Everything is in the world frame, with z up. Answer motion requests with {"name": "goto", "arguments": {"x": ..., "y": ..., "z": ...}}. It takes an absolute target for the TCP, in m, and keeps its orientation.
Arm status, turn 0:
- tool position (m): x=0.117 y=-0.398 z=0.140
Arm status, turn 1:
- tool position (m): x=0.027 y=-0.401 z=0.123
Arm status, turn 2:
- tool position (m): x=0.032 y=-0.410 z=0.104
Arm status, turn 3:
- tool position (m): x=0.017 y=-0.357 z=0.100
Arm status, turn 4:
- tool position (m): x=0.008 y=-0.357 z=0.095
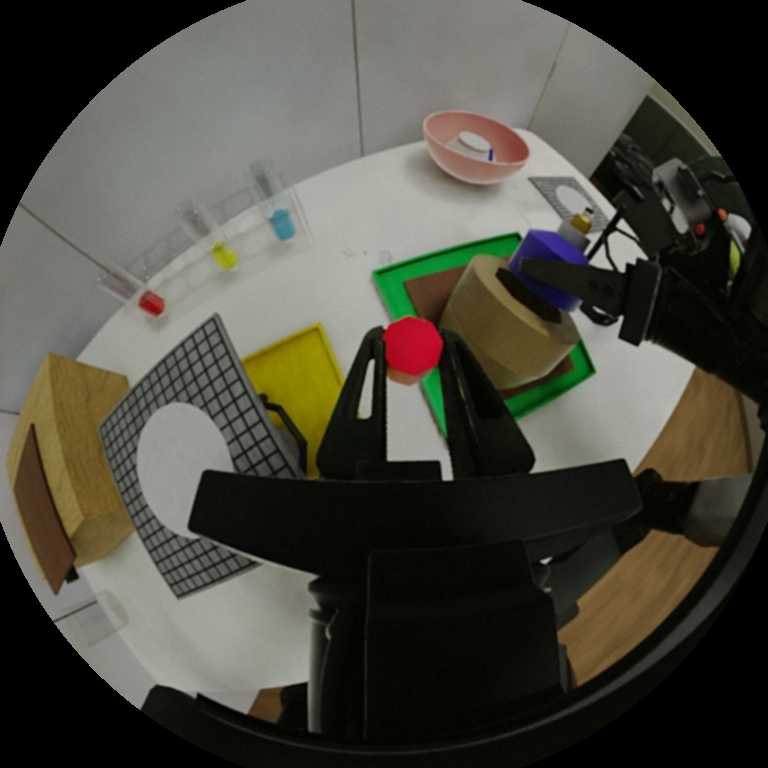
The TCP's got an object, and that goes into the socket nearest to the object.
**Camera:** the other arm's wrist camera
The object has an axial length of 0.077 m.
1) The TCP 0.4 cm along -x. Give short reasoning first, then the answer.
Now at x=0.008 y=-0.357 z=0.095
Move by x=-0.004 y=0.000 z=0.000
x: 0.008 - 0.004 = 0.004
y: -0.357 + 0.000 = -0.357
z: 0.095 + 0.000 = 0.095
Answer: {"name": "goto", "arguments": {"x": 0.004, "y": -0.357, "z": 0.095}}
